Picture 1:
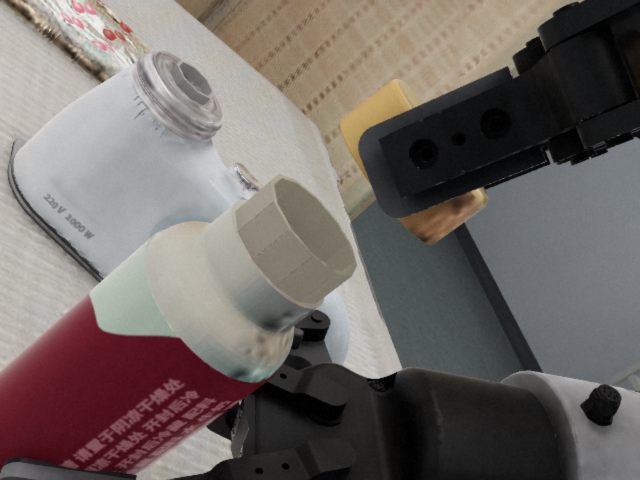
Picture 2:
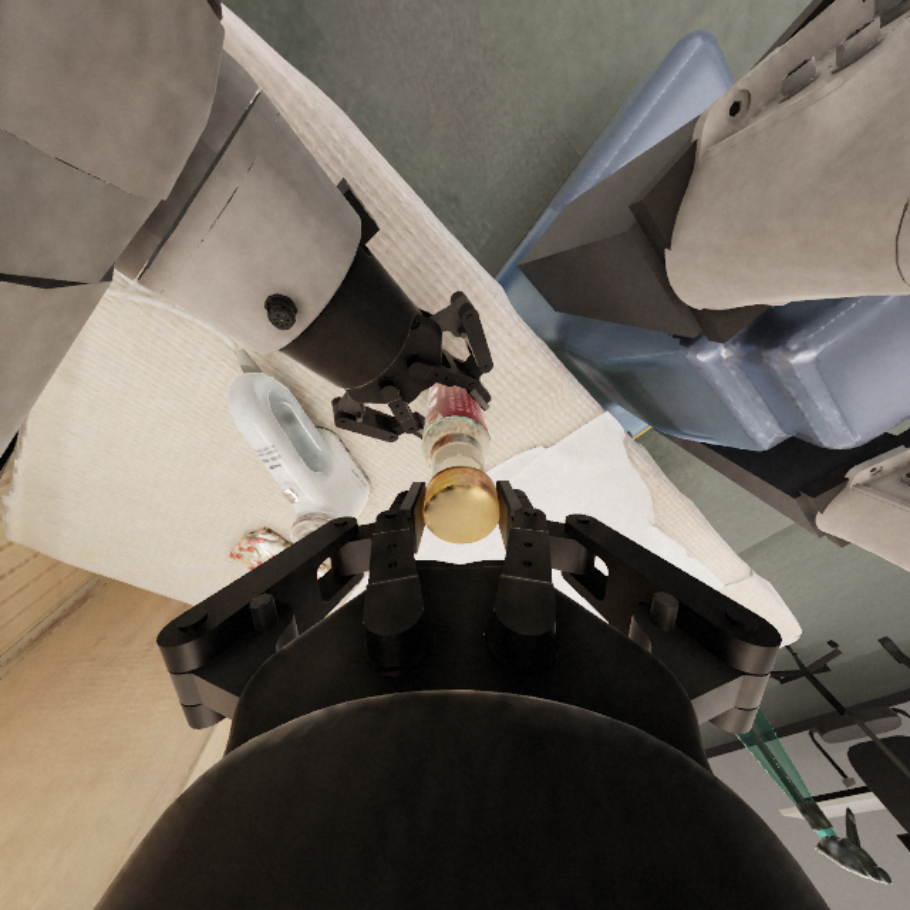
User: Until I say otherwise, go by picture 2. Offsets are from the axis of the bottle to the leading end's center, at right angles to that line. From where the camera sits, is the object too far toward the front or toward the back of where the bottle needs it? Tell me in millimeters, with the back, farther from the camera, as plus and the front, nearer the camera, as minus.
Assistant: -3.3 mm

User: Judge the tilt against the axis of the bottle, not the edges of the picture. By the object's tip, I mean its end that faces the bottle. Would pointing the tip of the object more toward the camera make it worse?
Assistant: No

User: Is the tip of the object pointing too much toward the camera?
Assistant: No

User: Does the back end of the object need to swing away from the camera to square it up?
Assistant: Yes

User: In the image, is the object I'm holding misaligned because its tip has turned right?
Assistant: Yes

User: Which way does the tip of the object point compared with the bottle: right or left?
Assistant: Right

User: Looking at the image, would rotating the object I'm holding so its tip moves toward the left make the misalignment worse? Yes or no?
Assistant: No
